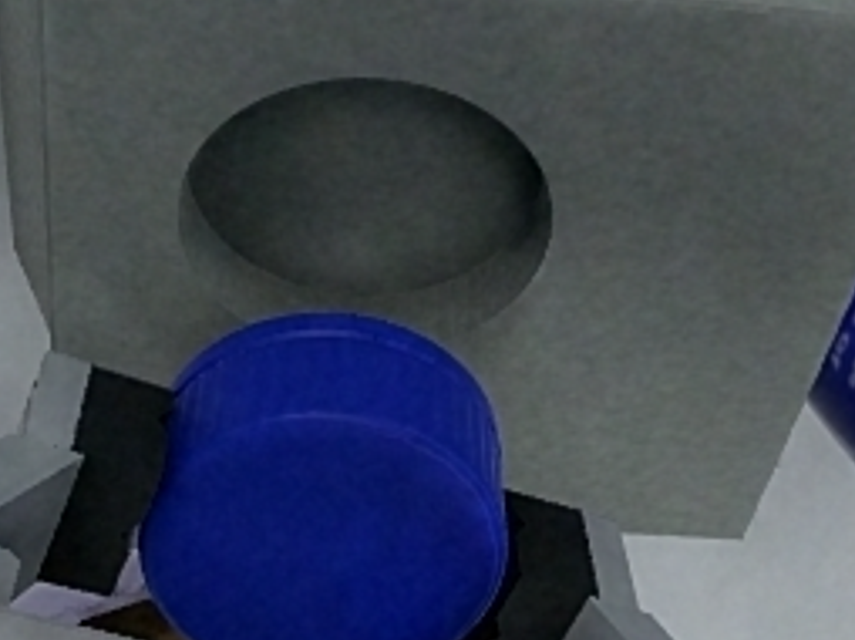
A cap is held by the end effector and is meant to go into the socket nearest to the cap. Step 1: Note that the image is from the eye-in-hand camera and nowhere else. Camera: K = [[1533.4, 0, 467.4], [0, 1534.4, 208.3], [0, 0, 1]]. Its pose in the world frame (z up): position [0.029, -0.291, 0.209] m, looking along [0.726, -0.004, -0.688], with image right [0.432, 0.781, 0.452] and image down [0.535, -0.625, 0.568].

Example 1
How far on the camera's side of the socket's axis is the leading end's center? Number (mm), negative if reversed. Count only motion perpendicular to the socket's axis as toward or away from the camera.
-16.9
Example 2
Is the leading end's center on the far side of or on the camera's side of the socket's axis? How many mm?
Far side, 16.9 mm
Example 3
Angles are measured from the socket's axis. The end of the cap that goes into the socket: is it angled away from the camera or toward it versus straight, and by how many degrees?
Away from the camera, 12°
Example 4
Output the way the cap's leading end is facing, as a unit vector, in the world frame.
[0.34, 0.26, -0.90]
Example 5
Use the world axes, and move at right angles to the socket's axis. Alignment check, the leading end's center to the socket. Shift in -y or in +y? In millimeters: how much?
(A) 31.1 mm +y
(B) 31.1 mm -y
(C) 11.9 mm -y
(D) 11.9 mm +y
D
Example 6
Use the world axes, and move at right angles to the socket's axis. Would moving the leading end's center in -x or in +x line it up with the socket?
-x
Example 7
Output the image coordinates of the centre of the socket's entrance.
(365, 227)
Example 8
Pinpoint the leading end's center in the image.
(326, 453)
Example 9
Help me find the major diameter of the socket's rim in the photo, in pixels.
374 px
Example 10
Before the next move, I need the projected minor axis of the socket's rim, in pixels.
275 px
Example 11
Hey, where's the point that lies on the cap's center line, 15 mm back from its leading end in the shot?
(323, 541)
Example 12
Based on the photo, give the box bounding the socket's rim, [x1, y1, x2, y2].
[177, 78, 551, 354]
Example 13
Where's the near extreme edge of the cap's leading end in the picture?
(328, 309)
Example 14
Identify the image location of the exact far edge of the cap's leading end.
(325, 582)
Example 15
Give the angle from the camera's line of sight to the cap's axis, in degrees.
39 degrees
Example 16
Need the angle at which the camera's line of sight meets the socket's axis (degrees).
43 degrees
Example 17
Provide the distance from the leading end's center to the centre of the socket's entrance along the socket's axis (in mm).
20.8 mm
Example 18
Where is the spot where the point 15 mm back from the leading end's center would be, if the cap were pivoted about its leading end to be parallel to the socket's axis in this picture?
(323, 561)
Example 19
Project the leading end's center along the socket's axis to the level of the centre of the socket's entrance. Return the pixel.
(330, 324)
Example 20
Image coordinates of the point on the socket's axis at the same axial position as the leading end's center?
(364, 355)
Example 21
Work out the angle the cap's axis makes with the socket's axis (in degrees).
12 degrees
